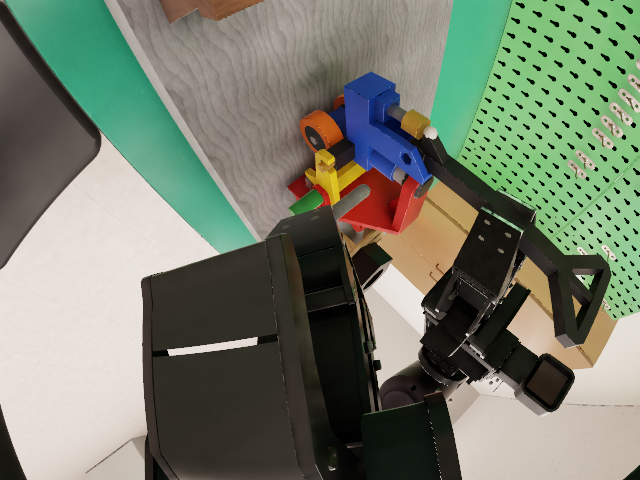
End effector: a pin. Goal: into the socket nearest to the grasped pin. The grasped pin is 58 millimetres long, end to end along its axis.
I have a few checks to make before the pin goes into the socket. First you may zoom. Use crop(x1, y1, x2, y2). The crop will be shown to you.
crop(310, 140, 420, 250)
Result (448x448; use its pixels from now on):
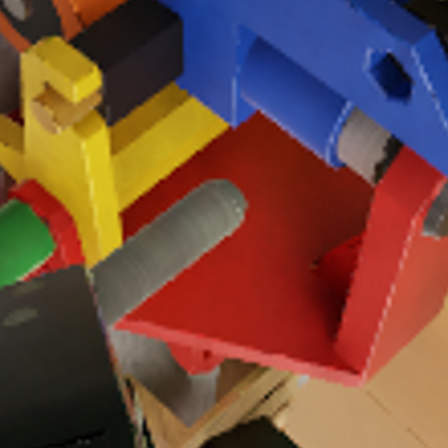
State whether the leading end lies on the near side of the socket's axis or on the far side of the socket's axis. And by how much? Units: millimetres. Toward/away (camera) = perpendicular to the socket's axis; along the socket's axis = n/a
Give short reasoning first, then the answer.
Leading end at (231, 196), socket at (388, 76)
Gap along the axis ≈ 32.2 mm
Pushed straight in, it lands at (377, 82)
Its miss has a component of 12.9 px to the far side
Scale that way ≈ 3.61 px/mm
Offset = 12.9 / 3.61 = 3.6 mm
So: far side, 3.6 mm
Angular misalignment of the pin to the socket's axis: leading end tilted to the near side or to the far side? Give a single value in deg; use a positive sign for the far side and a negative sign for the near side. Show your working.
Leading end at (231, 196)
20 mm back along its center line: (131, 273)
If it were straight, that would be at (128, 277)
The difference has a component of 3.9 px to the near side
At about 2.36 px/mm, that's 3.9 / 2.36 = 1.7 mm
Its tail end leans asin(1.7 / 20) = 5° that way, so its leading end points to the far side
So: 5
